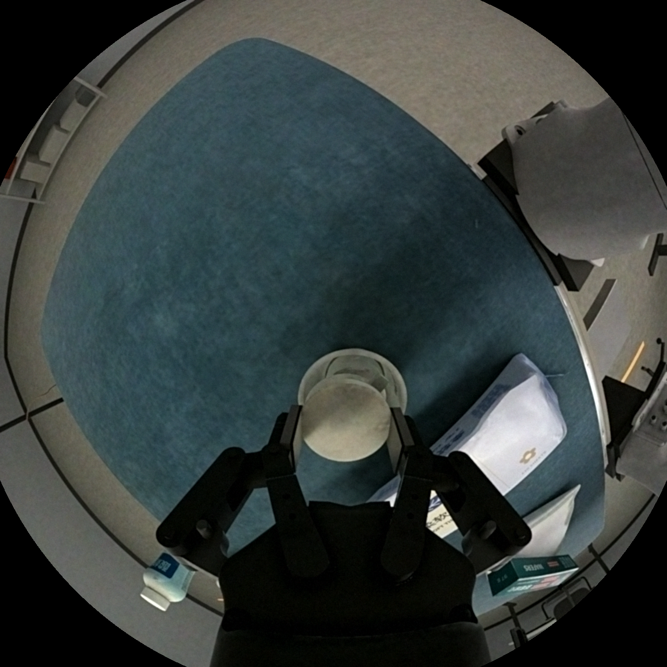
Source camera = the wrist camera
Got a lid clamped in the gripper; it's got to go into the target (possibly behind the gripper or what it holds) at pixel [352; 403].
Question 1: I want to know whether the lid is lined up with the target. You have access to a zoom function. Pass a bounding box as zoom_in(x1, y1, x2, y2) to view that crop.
zoom_in(220, 270, 440, 490)
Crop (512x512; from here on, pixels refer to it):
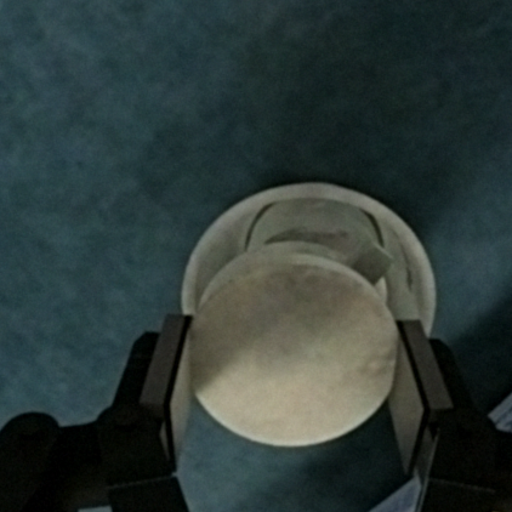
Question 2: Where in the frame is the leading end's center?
(291, 329)
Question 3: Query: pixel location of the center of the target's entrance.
(308, 311)
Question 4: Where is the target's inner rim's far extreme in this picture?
(301, 408)
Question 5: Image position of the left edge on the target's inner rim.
(190, 302)
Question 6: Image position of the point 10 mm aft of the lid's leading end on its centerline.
(292, 346)
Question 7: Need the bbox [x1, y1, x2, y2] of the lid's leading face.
[196, 241, 384, 406]
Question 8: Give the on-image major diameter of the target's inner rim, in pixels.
234
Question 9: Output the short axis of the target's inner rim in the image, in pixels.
210
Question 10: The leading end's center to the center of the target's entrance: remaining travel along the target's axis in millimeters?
4.7 mm
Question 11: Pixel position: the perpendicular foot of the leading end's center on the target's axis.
(308, 318)
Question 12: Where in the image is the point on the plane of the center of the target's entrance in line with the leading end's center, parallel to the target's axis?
(291, 322)
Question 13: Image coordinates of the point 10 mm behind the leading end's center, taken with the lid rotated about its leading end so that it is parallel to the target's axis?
(289, 346)
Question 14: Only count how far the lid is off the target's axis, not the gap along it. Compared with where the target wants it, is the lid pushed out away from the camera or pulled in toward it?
Pushed out
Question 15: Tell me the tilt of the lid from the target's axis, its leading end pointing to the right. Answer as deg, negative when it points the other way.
-4
